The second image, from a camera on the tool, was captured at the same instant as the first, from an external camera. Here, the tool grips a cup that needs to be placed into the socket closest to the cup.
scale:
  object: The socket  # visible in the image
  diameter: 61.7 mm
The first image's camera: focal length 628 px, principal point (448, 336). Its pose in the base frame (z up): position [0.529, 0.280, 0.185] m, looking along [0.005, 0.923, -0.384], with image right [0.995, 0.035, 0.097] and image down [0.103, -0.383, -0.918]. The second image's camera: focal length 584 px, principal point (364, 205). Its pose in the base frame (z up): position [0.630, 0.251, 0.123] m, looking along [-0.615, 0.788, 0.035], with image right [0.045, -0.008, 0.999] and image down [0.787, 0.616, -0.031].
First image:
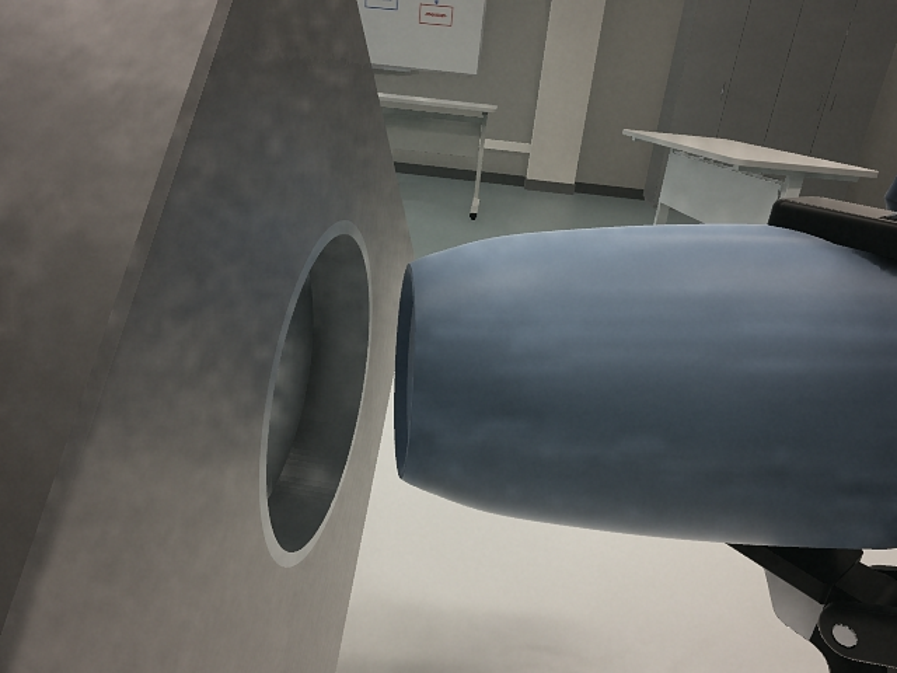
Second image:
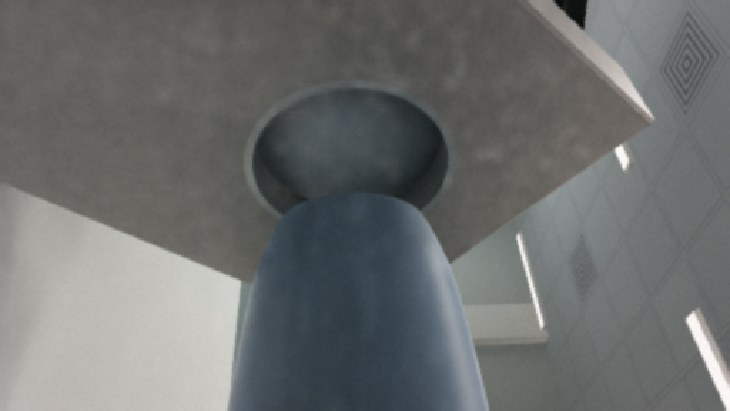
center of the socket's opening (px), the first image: (329, 390)
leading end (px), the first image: (402, 369)
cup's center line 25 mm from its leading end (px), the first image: (513, 374)
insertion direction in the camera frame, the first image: [-0.99, -0.14, 0.09]
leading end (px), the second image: (351, 227)
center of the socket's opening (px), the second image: (351, 169)
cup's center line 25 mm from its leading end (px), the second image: (354, 302)
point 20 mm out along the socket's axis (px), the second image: (353, 216)
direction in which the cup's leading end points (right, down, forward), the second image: [-0.04, -0.88, 0.48]
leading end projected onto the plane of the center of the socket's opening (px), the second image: (350, 201)
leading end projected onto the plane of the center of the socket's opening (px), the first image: (349, 362)
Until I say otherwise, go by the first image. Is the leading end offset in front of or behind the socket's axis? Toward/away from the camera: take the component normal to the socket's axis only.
behind
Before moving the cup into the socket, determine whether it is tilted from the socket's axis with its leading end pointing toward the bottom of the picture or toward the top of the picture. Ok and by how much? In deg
7 deg down
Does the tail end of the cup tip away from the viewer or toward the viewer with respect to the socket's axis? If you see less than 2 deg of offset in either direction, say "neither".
away
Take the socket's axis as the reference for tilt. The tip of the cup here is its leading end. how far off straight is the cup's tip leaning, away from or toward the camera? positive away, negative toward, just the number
-14°
